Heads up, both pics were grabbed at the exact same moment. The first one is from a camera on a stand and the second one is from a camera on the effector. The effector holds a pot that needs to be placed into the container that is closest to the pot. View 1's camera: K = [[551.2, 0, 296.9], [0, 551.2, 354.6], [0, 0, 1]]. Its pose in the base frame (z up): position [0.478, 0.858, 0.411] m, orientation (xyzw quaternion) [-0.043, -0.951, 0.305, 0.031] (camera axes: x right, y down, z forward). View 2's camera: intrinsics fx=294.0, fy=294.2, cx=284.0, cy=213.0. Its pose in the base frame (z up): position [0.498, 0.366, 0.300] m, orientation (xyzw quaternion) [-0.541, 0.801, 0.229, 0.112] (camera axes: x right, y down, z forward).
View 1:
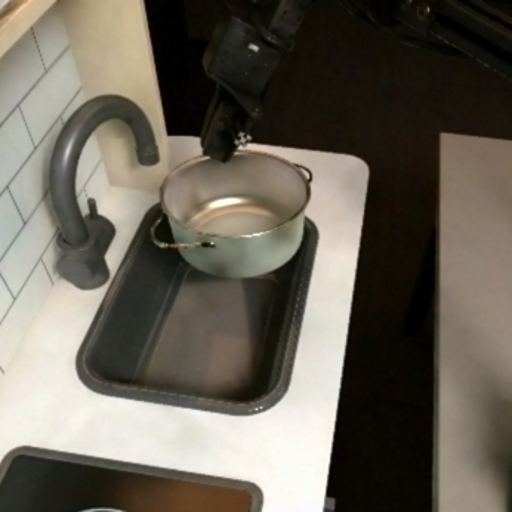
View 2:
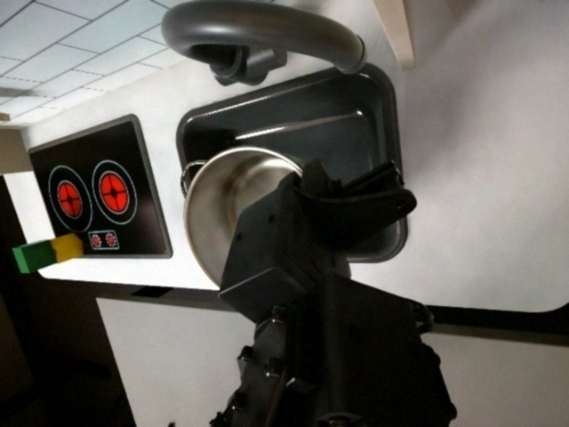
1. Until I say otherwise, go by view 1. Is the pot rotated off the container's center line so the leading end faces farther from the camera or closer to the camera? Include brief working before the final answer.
If it were straight, the pot would be seen about 47° from end-on
It's seen about 52° from end-on
Its back end leans 52 - 47 = 5° farther from the camera, so its leading end points closer to the camera
Answer: Closer
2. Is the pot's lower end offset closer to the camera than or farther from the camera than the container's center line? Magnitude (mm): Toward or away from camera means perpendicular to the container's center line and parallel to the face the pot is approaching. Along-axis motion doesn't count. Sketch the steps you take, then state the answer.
View 1: leading end at (239, 241), container at (208, 288)
View 2: leading end at (278, 215), container at (274, 181)
Let g be the gap along the axis, d the offset away from view 1's camera, and s the offset to the right in view 1
s ≈ 31.6 mm
In view 1 it looks 36.5 mm out along the axis: 0.68 g + 0.73 d - 0.03 s = 36.5
In view 2 it looks 5.2 mm out along the axis: 0.48 g - 0.87 d - 0.13 s = 5.2
Solving: g = 41.8 mm, d = 12.4 mm
Answer: 12.4 mm farther
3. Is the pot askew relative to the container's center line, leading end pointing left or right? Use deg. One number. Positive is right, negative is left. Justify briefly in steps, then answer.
Leading end at (239, 241)
50 mm back along its center line: (235, 191)
If it were straight, that would be at (236, 194)
The difference has a component of 0.3 px left
At about 1.26 px/mm, that's 0.3 / 1.26 = 0.2 mm
Its back end leans asin(0.2 / 50) = 0° that way
Answer: 0
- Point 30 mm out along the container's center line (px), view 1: (205, 264)
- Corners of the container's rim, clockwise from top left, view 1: (160, 197), (313, 217), (273, 408), (74, 377)
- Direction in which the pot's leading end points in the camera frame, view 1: [-0.02, 0.64, 0.77]
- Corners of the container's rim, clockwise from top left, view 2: (175, 122), (381, 64), (400, 256), (205, 255)
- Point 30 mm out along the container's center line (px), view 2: (259, 186)
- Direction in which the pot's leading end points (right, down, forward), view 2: [0.37, -0.21, 0.90]
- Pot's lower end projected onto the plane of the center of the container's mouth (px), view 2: (297, 204)
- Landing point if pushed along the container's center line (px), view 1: (242, 275)
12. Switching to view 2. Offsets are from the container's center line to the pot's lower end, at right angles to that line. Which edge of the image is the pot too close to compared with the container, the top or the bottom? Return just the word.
bottom
